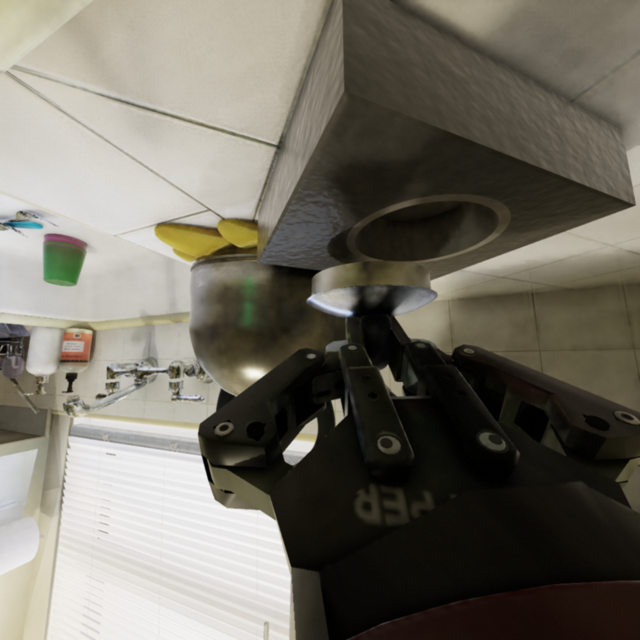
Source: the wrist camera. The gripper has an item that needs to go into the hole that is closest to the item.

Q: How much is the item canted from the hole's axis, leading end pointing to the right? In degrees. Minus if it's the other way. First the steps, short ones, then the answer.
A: Leading end at [368, 280]
30 mm back along its center line: [370, 330]
If it were straight, that would be at [370, 330]
The difference has a component of 0.0 px to the right
At about 1.74 px/mm, that's 0.0 / 1.74 = 0.0 mm
Its back end leans asin(0.0 / 30) = 0° that way
So: 0

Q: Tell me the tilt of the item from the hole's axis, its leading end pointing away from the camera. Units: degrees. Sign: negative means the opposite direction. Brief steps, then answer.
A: If it were straight, the item would be seen about 74° from end-on
It's seen about 75° from end-on
Its back end leans 75 - 74 = 1° further from the camera, so its leading end points nearer to the camera
So: -1
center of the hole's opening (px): [421, 238]
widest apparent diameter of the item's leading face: 118 px
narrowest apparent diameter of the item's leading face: 31 px
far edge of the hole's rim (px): [417, 260]
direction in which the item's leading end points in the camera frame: [-0.01, -0.99, 0.13]
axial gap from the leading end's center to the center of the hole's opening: 22.1 mm
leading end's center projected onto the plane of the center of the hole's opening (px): [367, 244]
